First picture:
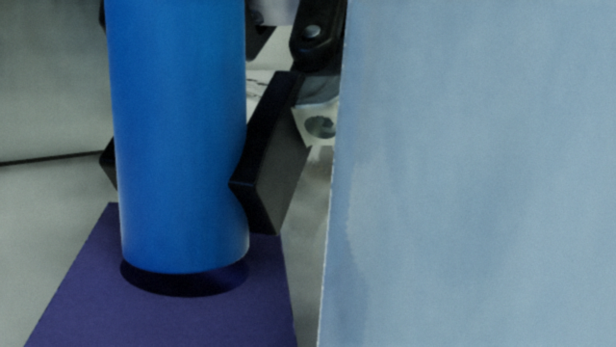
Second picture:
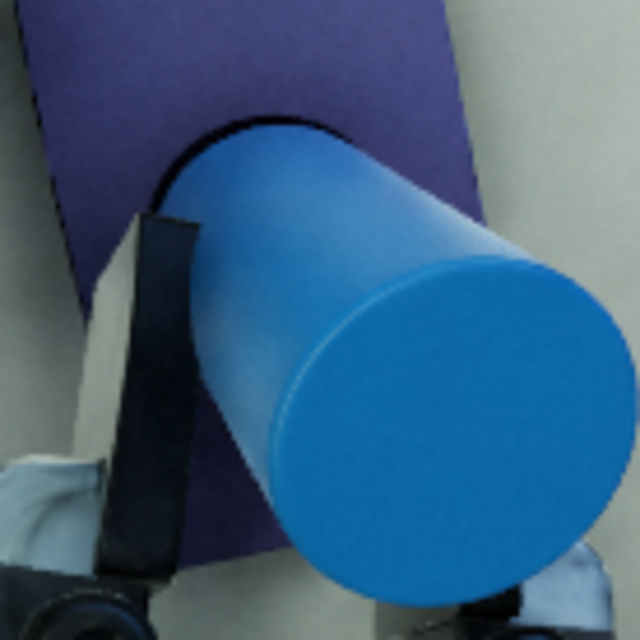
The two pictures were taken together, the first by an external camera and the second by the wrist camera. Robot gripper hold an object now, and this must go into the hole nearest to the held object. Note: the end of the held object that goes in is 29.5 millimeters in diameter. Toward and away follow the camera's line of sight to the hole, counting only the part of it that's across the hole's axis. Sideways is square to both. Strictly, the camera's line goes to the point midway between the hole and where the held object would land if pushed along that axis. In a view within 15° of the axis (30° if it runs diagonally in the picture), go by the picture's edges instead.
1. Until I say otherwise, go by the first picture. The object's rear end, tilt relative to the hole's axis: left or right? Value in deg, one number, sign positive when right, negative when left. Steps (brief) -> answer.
Leading end at [186, 249]
50 mm back along its center line: [178, 34]
If it were straight, that would be at [200, 36]
The difference has a component of 22.5 px left
At about 4.7 px/mm, that's 22.5 / 4.7 = 4.8 mm
Its rear end leans asin(4.8 / 50) = 6° that way, so its leading end points right
Answer: -6
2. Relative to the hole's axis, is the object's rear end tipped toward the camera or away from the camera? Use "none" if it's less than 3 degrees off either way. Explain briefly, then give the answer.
If it were straight, the object would be seen about 66° from end-on
It's seen about 68° from end-on
Its rear end leans 68 - 66 = 2° away from the camera, so its leading end points toward the camera
Answer: none
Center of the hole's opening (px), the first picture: [185, 267]
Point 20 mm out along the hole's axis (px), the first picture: [191, 188]
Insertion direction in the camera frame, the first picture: [-0.11, 0.95, 0.28]
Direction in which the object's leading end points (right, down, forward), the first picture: [-0.01, 0.97, 0.26]
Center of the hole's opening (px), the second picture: [272, 237]
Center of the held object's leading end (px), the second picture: [277, 245]
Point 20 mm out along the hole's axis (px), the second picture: [296, 285]
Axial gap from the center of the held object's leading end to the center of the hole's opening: 4.7 mm
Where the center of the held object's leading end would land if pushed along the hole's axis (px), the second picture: [272, 235]
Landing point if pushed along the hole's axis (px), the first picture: [185, 268]
